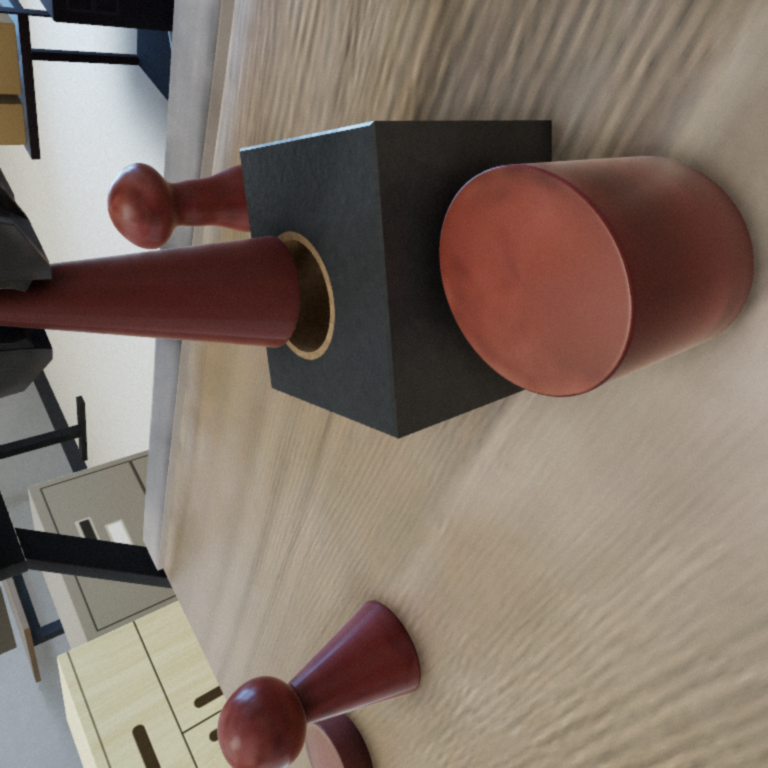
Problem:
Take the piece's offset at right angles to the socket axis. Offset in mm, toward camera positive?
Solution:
-3 mm
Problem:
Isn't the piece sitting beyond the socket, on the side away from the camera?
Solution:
Yes
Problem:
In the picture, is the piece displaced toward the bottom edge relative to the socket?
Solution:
No
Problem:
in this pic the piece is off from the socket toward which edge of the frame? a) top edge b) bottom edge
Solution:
a
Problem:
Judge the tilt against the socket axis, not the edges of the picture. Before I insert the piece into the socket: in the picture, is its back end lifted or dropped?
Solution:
Lifted
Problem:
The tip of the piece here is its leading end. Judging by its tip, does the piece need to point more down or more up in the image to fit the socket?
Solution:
up
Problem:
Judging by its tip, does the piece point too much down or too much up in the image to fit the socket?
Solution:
down
